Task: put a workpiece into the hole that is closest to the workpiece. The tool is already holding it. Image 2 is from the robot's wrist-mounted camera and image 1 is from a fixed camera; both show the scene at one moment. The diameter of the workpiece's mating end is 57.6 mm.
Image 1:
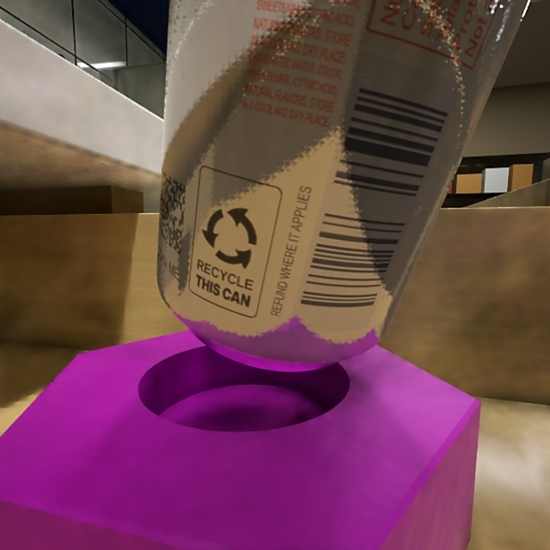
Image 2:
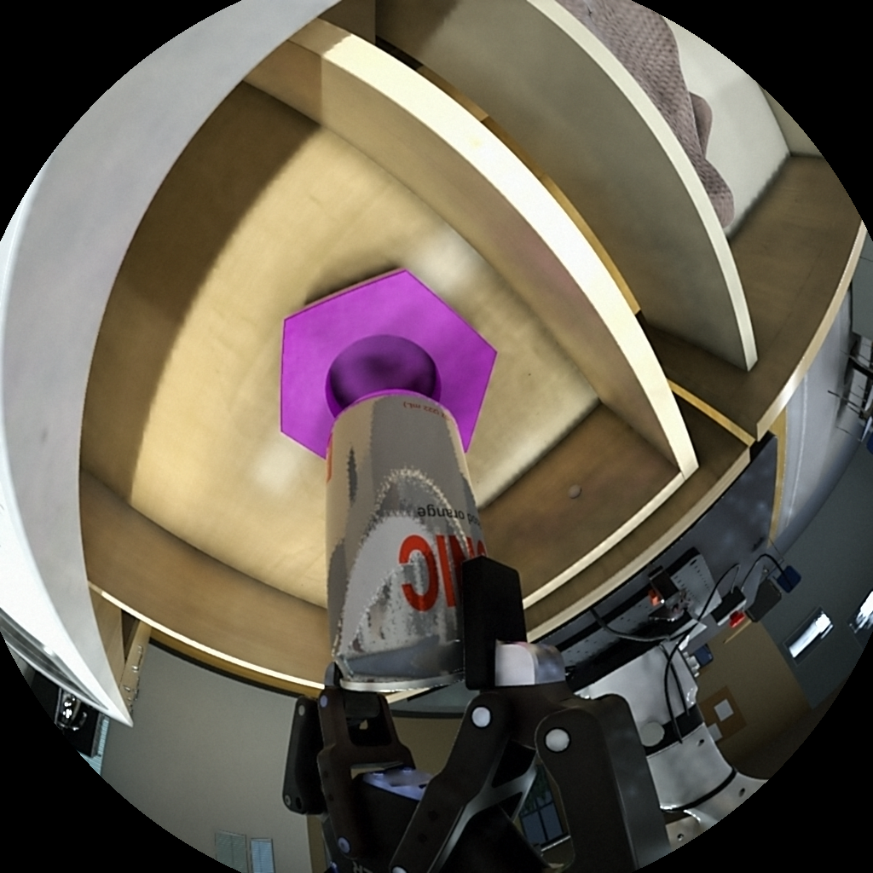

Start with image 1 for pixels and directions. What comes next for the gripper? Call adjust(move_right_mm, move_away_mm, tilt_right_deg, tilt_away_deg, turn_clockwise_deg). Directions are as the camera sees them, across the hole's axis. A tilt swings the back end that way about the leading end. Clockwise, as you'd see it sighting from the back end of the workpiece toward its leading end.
adjust(-6.4, 6.0, -10, 20, 0)
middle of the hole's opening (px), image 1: (246, 372)
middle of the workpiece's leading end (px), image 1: (270, 310)
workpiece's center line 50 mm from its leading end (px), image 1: (317, 102)
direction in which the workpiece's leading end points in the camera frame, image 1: [-0.20, 0.88, 0.42]
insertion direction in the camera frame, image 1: [-0.01, 0.99, 0.11]
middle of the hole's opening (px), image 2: (383, 391)
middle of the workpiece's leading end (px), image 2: (391, 424)
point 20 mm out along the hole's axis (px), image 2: (383, 409)
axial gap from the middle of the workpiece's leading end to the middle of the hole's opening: 20 mm
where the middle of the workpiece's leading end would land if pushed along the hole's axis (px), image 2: (390, 406)
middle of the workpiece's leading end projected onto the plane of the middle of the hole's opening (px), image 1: (269, 381)
